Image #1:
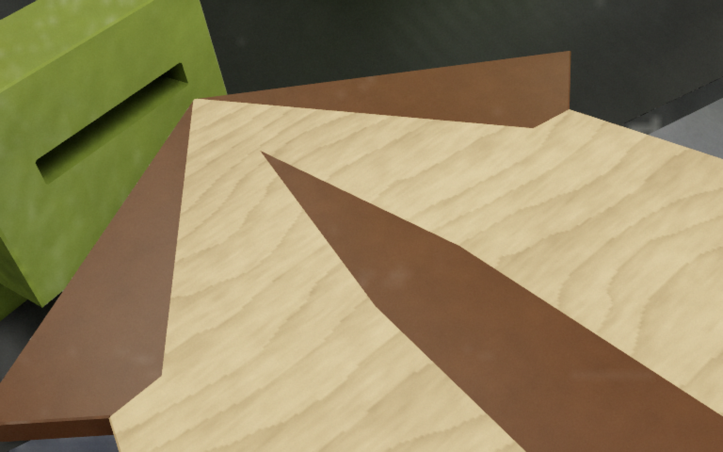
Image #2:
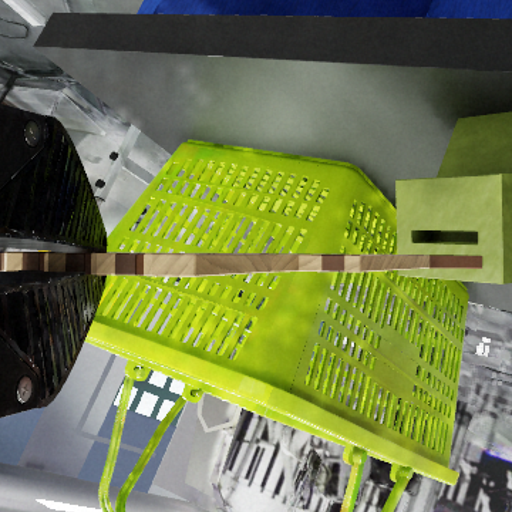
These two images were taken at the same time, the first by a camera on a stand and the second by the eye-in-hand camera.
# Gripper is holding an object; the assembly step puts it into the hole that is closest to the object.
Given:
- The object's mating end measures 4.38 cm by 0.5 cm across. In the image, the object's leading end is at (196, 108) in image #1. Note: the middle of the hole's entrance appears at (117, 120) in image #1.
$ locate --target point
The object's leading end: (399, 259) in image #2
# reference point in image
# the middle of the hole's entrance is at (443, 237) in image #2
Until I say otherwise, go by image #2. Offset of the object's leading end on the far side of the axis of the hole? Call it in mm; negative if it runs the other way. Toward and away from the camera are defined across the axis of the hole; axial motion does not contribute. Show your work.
Image #2: leading end at (399, 259), hole at (443, 237)
Image #1: leading end at (196, 108), hole at (117, 120)
Let g be the gap along the axis, d the offset away from image #2's camera, and s the offset downward in image #2
s ≈ 9.0 mm
In image #2 it looks 21.6 mm out along the axis: 0.69 g + 0.72 d - 0.01 s = 21.6
In image #1 it looks -7.8 mm across the axis (down is positive): -0.79 d - 0.61 s = -7.8
Solving: g = 28.4 mm, d = 2.9 mm
Final answer: 2.9
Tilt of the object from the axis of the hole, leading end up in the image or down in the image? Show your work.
Leading end at (399, 259)
50 mm back along its center line: (337, 260)
If it were straight, that would be at (314, 267)
The difference has a component of 6.2 px up in the image
At about 2.35 px/mm, that's 6.2 / 2.35 = 2.6 mm
Its tail end leans asin(2.6 / 50) = 3° that way, so its leading end points down in the image
Final answer: down
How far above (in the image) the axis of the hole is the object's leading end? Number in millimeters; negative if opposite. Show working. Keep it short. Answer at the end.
Leading end at (399, 259), hole at (443, 237)
Gap along the axis ≈ 28.5 mm
Pushed straight in, it lands at (440, 255)
Its miss has a component of 18.0 px down in the image
Scale that way ≈ 2.01 px/mm
Offset = 18.0 / 2.01 = 9.0 mm
Final answer: -9.0
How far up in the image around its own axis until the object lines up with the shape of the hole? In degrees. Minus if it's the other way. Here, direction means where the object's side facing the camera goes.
-1
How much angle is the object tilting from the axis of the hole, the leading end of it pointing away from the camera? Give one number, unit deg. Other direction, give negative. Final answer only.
16
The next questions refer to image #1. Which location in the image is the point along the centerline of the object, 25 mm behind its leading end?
(262, 160)
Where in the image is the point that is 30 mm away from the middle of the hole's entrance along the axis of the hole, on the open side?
(207, 150)
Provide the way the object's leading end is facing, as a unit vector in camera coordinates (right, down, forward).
[-0.63, -0.49, 0.60]
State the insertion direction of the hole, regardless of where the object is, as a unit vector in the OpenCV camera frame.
[-0.81, -0.29, 0.52]
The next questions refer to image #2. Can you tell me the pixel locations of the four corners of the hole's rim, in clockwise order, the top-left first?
(411, 230), (478, 231), (478, 245), (411, 242)
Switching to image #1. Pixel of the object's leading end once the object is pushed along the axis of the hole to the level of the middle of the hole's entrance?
(110, 82)
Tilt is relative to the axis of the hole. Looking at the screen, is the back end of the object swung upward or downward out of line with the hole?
downward
